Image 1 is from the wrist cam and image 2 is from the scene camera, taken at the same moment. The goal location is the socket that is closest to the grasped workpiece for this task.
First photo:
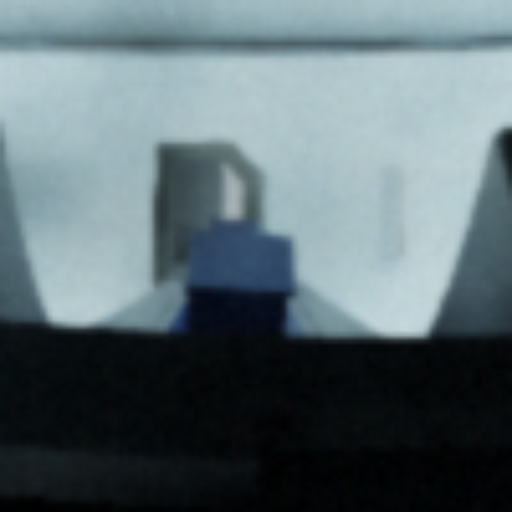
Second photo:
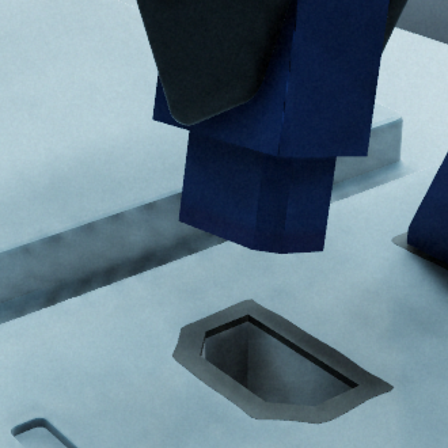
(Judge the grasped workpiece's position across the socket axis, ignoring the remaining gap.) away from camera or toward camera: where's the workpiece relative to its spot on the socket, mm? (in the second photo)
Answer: away from camera, 2.4 mm
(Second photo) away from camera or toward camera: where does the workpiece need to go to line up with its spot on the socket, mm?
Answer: toward camera, 2.4 mm
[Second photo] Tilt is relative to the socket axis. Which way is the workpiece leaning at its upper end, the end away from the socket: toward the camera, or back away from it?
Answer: Back away from it
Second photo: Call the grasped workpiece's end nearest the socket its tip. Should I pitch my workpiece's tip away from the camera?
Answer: Yes.
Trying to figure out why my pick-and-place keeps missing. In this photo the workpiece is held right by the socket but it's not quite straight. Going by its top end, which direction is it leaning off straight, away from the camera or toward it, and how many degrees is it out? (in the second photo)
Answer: Away from the camera, 15°
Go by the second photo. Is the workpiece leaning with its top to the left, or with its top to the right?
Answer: Top to the right
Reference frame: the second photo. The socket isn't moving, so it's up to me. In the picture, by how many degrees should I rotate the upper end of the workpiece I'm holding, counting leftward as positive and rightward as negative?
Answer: 7°
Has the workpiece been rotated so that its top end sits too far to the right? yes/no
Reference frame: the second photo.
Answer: yes
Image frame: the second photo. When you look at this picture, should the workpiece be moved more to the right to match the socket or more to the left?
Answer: right
